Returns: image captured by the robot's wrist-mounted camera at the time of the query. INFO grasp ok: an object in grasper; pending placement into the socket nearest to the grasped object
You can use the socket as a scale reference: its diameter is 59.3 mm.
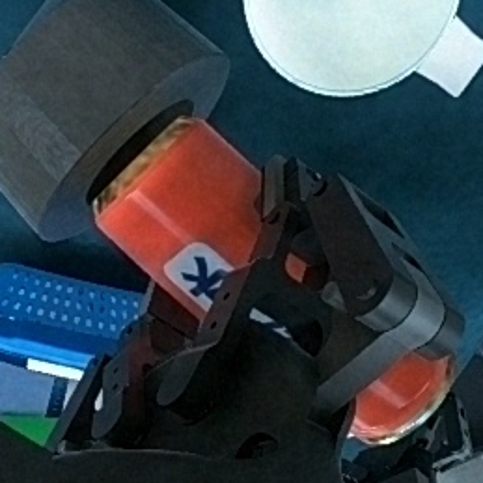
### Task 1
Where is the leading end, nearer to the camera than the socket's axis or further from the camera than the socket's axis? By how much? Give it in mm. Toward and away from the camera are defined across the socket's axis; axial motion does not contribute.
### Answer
Hard to tell from this view: somewhere between 24.0 mm nearer and 11.0 mm nearer. A closer look or another angle would help.

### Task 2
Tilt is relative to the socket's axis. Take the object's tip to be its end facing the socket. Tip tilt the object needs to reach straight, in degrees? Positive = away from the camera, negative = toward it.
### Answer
+13°

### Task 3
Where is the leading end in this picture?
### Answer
(136, 159)

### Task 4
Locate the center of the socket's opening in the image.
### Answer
(142, 154)

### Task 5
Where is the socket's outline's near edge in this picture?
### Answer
(127, 139)

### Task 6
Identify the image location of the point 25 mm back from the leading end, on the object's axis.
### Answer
(186, 206)

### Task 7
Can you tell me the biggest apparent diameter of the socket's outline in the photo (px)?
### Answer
148

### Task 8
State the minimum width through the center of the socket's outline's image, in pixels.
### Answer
37

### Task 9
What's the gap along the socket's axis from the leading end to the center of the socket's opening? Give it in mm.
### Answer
5.1 mm

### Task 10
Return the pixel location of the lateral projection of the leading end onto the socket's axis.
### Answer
(151, 163)

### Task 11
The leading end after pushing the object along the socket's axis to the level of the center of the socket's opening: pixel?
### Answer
(127, 150)
